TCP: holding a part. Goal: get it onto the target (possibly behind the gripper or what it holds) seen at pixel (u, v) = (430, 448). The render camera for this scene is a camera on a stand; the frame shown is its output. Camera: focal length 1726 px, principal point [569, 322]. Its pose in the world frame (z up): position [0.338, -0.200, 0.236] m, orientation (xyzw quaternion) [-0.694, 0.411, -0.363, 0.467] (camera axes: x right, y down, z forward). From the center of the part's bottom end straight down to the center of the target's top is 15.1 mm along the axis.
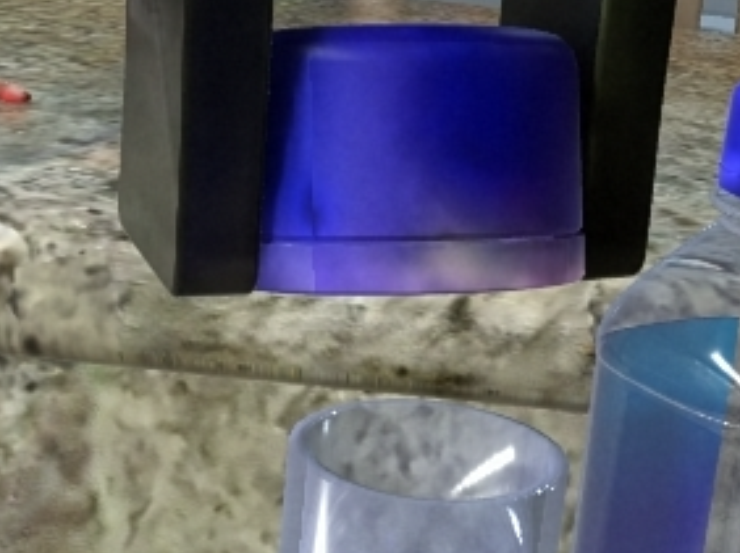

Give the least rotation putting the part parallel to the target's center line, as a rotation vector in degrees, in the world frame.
[11, -8, 0]
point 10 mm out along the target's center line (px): [441, 344]
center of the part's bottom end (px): [408, 281]
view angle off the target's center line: 67.8°
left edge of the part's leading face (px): [230, 283]

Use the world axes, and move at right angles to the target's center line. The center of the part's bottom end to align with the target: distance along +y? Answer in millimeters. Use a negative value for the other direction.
-4
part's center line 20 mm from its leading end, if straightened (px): [430, 55]
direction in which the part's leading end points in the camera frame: [0.01, 0.99, 0.10]
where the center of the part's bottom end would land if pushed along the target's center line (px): [393, 439]

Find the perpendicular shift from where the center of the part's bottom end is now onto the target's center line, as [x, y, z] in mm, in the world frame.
[0.2, -3.7, 0.0]

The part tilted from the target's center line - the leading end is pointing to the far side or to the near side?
near side

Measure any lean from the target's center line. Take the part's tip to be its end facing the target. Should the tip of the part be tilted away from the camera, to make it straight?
Yes

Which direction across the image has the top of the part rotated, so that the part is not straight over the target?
Left

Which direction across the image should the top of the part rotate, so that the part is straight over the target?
Right

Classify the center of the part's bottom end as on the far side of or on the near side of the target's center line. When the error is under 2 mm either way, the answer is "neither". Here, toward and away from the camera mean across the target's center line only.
neither

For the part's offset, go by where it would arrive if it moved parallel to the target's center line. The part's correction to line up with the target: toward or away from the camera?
Toward
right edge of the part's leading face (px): [583, 278]
